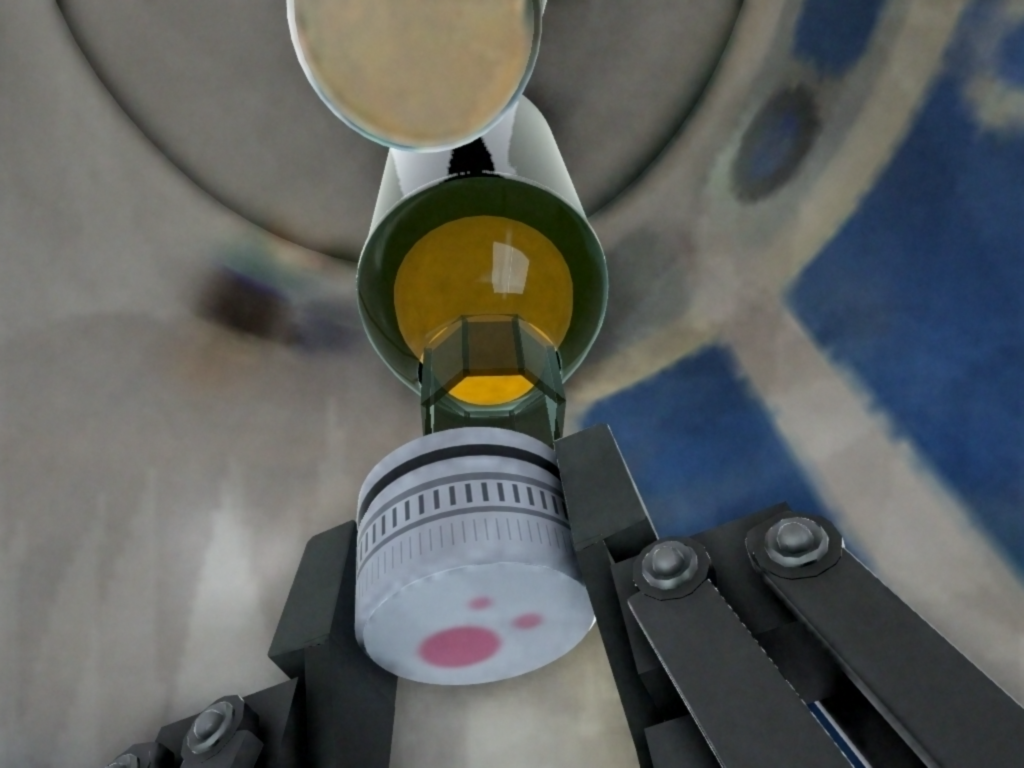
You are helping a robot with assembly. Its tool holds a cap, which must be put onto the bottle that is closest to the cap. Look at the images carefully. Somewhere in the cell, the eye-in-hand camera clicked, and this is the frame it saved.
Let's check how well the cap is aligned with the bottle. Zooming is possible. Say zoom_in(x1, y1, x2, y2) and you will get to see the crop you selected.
zoom_in(240, 270, 650, 680)
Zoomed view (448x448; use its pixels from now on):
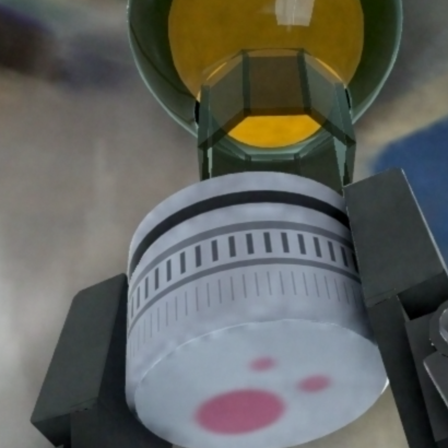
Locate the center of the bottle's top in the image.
(277, 170)
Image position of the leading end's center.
(248, 255)
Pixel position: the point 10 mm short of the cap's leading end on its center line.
(256, 324)
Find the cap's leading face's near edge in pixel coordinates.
(243, 171)
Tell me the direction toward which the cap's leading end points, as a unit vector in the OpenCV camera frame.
[-0.14, -0.65, 0.75]
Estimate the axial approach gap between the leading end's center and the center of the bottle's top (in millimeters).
15.7
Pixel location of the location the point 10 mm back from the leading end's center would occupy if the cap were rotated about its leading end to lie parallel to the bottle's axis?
(249, 322)
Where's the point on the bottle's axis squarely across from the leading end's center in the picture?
(283, 254)
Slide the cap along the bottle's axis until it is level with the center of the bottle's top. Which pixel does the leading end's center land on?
(247, 170)
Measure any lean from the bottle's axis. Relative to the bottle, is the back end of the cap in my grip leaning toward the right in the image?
Yes
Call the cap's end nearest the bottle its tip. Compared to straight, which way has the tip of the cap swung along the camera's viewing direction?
Toward the camera
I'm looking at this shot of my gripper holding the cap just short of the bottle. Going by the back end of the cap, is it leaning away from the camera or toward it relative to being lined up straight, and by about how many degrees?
Away from the camera, 2.5°
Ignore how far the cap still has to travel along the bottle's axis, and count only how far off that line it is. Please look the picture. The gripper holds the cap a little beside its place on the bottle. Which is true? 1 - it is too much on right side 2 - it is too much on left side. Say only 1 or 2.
2
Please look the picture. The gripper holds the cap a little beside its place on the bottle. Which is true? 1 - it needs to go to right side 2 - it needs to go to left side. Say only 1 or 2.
1
